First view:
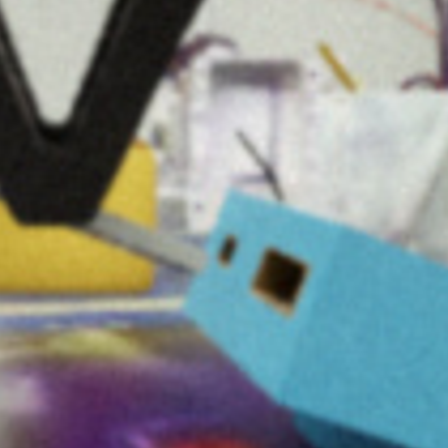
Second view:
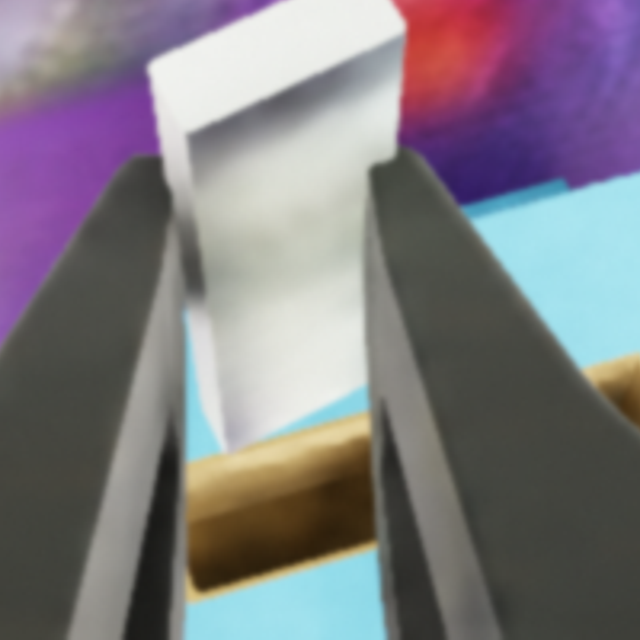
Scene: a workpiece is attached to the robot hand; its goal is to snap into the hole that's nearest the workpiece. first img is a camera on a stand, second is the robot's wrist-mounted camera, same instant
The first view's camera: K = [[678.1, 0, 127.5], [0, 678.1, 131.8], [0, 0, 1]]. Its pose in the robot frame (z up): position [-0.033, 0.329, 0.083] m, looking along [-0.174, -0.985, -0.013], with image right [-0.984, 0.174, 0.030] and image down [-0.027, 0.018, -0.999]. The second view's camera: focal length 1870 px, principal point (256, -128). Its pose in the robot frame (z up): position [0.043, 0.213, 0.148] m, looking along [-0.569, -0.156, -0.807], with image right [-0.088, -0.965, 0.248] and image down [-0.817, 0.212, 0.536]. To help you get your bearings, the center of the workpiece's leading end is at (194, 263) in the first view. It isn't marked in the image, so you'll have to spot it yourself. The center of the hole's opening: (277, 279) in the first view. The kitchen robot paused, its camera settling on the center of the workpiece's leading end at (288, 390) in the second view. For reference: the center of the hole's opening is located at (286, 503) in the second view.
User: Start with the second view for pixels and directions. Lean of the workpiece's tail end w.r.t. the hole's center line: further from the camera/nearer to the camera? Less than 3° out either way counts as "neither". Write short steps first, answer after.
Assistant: If it were straight, the workpiece would be seen about 19° from end-on
It's seen about 18° from end-on
Its tail end leans 19 - 18 = 1° nearer to the camera, so its leading end points further from the camera
So: neither
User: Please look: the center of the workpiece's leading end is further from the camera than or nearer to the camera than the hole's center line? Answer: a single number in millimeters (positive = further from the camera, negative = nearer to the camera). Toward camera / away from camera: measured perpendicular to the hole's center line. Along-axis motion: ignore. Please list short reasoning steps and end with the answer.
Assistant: The second view: leading end at (288, 390), hole at (286, 503)
The first view: leading end at (194, 263), hole at (277, 279)
Let g be the gap along the axis, d the offset away from the second view's camera, and s the offset to the right in the second view
s ≈ 0.9 mm
In the second view it looks 8.1 mm out along the axis: 0.28 g + 0.96 d - 0.01 s = 8.1
In the first view it looks 16.5 mm out along the axis: 0.88 g + 0.13 d + 0.45 s = 16.5
Solving: g = 17.8 mm, d = 3.3 mm
So: 3.3
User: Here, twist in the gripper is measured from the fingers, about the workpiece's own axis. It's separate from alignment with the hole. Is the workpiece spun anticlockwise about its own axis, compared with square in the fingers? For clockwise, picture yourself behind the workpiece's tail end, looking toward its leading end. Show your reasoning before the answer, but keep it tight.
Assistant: Across its leading end, its midline runs from (212, 429) to (363, 352)
Square in the fingers, that would run from (203, 393) to (374, 388)
So it's rolled about 26° anticlockwise
So: yes
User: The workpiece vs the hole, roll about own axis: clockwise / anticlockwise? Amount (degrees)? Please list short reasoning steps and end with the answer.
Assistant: Across its leading end, its midline runs from (212, 429) to (363, 352)
Matched to the hole, that would run from (206, 413) to (370, 367)
So it's rolled about 11° anticlockwise
So: 11° anticlockwise
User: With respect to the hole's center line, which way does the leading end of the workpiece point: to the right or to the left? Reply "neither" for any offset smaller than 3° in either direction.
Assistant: neither
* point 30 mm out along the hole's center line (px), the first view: (147, 229)
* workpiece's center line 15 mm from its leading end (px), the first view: (127, 236)
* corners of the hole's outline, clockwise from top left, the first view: (268, 247), (307, 266), (289, 315), (251, 290)
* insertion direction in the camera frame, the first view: [0.90, 0.37, 0.21]
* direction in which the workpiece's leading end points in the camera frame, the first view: [0.90, 0.39, 0.20]
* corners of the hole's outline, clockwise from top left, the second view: (164, 476), (374, 415), (411, 530), (194, 595)
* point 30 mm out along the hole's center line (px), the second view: (276, 378)
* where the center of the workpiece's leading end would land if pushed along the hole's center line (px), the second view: (293, 462)
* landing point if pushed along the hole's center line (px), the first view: (269, 291)
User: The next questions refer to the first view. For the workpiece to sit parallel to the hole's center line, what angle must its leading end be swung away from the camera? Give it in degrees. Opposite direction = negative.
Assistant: 1
